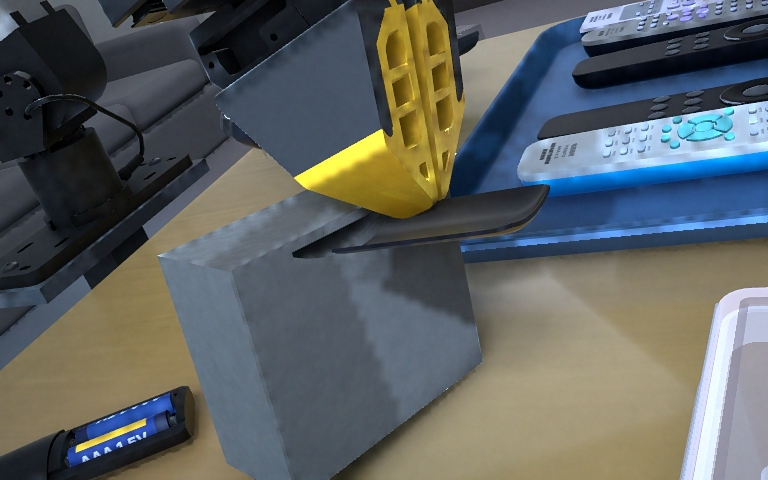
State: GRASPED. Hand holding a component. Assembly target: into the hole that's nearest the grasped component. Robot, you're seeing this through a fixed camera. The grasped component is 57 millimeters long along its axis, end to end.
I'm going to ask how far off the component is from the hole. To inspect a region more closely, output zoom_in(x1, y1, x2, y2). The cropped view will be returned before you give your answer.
zoom_in(220, 20, 590, 390)
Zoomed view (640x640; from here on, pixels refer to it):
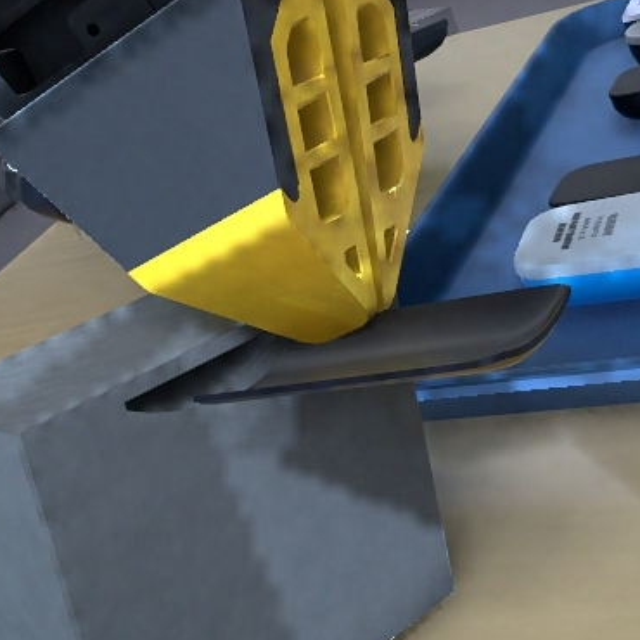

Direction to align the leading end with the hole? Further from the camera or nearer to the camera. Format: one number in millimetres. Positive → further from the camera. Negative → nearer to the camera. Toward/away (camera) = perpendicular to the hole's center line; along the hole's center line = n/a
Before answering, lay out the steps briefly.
Leading end at [251, 373], hole at [207, 380]
Gap along the axis ≈ 5.7 mm
Pushed straight in, it lands at [230, 371]
Its miss has a component of 21.6 px further from the camera
Scale that way ≈ 4.12 px/mm
Offset = 21.6 / 4.12 = 5.2 mm
Final answer: -5.2

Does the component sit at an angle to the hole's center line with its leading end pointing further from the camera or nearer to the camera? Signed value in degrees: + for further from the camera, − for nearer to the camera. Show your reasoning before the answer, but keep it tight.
If it were straight, the component would be seen about 43° from end-on
It's seen about 55° from end-on
Its rear end leans 55 - 43 = 12° further from the camera, so its leading end points nearer to the camera
Final answer: -12

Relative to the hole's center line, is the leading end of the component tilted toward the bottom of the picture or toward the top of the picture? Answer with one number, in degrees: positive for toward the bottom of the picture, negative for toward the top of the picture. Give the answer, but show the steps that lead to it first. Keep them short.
Leading end at [251, 373]
50 mm back along its center line: [503, 338]
If it were straight, that would be at [468, 402]
The difference has a component of 70.2 px toward the top of the picture
At about 6.35 px/mm, that's 70.2 / 6.35 = 11.1 mm
Its rear end leans asin(11.1 / 50) = 13° that way, so its leading end points toward the bottom of the picture
Final answer: 13

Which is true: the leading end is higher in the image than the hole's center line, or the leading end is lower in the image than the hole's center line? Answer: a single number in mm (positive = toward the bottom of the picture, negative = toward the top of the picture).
-2.3

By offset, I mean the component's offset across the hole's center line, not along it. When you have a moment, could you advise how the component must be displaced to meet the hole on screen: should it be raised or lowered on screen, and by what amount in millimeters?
Lowered, 2.3 mm
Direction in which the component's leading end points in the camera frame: [-0.82, 0.11, 0.56]
